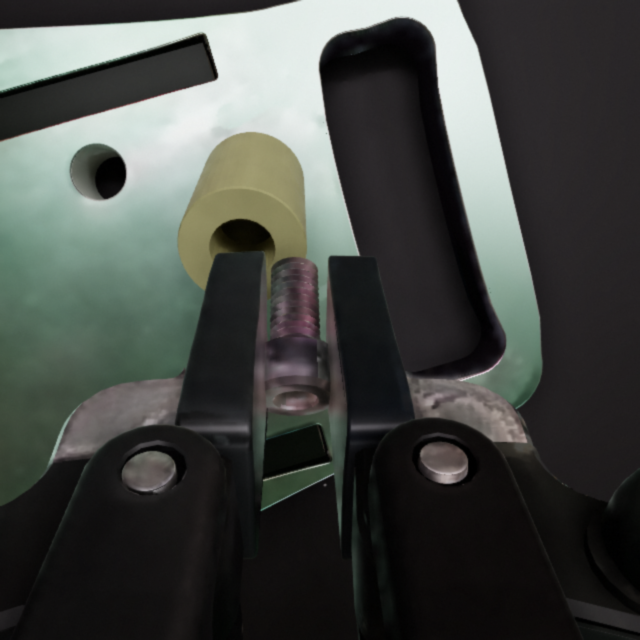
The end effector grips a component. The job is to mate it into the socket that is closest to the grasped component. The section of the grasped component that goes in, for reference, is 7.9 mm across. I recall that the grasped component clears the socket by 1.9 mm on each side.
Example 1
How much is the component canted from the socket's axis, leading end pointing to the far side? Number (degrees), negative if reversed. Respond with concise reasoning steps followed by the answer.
If it were straight, the component would be seen about 28° from end-on
It's seen about 53° from end-on
Its rear end leans 53 - 28 = 25° to the far side, so its leading end points to the near side
Answer: -25
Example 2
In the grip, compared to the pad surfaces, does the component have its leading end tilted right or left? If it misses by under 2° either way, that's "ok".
ok
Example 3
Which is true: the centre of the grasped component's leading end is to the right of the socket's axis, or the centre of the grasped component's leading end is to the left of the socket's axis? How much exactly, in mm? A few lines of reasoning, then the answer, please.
Leading end at (294, 271), socket at (242, 249)
Gap along the axis ≈ 8.0 mm
Pushed straight in, it lands at (294, 250)
Its miss has a component of 52.0 px right
Scale that way ≈ 5.6 px/mm
Offset = 52.0 / 5.6 = 9.3 mm
Answer: 9.3 mm right
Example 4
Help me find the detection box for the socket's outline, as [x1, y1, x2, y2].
[209, 218, 275, 278]
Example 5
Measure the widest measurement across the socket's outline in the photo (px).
67
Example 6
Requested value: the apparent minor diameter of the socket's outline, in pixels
59
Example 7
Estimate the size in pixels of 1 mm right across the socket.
5.6
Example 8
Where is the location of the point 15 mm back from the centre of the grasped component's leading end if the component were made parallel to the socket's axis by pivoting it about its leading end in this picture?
(294, 320)
